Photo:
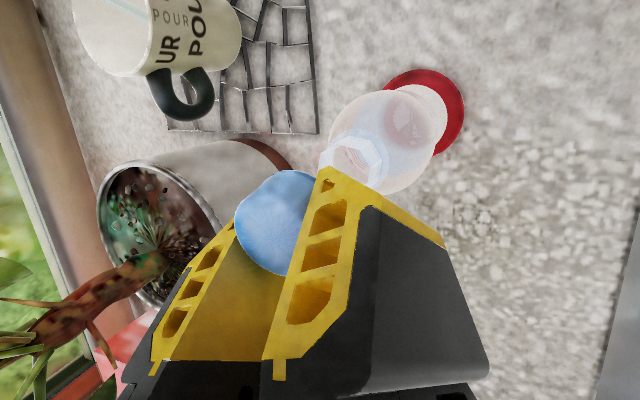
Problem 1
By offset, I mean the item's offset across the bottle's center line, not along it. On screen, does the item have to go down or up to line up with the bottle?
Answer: Up
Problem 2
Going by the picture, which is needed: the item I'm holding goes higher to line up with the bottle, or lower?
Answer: higher
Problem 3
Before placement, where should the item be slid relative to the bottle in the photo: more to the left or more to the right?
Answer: It should be slid more to the right.
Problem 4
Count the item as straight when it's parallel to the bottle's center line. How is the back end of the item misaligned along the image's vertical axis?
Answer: Tilted down
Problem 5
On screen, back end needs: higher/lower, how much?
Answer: Higher, 9°
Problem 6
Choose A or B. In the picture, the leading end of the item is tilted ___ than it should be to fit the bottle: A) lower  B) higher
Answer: B
